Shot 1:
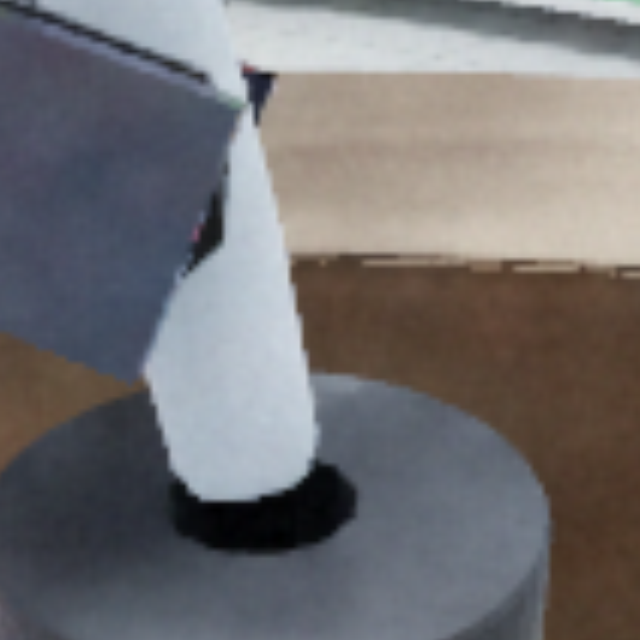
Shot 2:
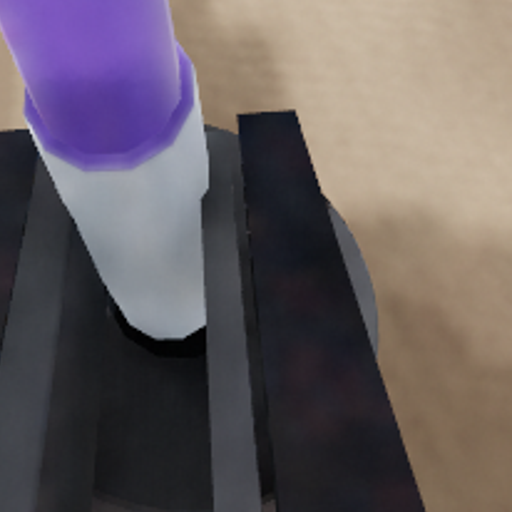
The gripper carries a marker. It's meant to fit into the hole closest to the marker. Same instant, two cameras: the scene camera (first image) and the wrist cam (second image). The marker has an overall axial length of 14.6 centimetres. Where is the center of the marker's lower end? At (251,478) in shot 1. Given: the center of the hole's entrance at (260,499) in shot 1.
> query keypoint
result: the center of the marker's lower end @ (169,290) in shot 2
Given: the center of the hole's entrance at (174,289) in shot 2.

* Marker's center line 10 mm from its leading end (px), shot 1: (214,315)
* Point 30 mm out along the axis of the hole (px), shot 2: (221,80)
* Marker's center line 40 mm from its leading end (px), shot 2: (107,87)
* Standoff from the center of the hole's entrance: 1.1 mm
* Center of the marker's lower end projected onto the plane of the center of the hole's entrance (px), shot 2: (168,296)
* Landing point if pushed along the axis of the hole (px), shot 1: (251,494)
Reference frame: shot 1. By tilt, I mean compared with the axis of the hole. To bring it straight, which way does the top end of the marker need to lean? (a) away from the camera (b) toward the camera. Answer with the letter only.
b
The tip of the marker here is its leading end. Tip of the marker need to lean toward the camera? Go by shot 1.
No
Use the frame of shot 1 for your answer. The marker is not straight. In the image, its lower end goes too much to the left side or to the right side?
right
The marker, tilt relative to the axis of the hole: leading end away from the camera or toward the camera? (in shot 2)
Away
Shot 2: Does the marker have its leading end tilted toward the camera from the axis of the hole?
No
